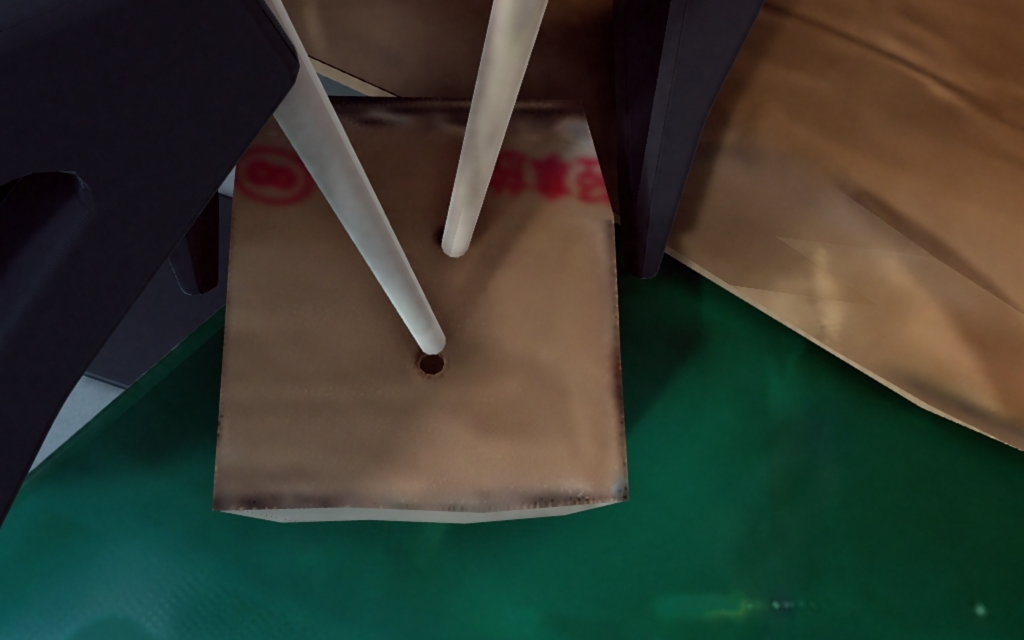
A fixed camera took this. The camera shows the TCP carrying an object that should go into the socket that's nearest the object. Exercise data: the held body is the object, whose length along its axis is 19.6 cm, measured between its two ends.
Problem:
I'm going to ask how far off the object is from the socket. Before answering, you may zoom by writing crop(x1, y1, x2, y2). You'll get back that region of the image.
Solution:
crop(360, 270, 490, 400)
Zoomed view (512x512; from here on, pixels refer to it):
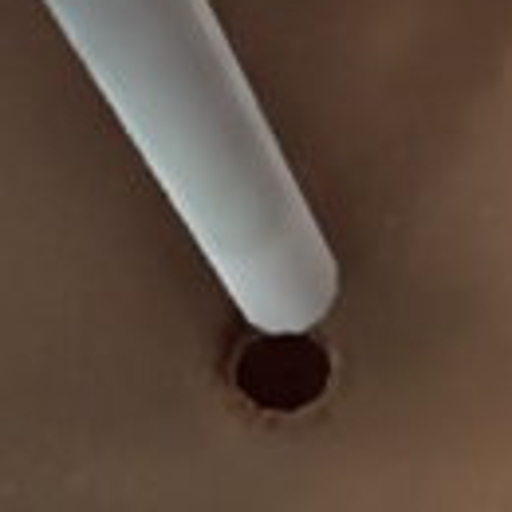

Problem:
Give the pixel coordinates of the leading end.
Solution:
[287, 286]

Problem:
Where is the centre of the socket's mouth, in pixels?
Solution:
[282, 362]

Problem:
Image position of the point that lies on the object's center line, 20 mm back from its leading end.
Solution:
[219, 163]

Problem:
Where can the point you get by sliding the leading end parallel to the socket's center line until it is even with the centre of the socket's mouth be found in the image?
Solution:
[287, 289]

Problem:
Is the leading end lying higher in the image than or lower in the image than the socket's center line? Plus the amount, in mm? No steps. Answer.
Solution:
3 mm higher

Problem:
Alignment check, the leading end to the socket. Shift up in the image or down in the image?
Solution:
down

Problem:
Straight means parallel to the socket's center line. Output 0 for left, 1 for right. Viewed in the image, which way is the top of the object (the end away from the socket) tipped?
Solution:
0

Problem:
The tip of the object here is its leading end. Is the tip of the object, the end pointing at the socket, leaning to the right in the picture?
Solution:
Yes

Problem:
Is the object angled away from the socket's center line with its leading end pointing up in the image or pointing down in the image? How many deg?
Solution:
2° down

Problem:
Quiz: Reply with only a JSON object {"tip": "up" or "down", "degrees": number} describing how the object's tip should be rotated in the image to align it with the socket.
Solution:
{"tip": "up", "degrees": 2}

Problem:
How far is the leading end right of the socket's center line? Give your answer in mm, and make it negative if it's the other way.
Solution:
0
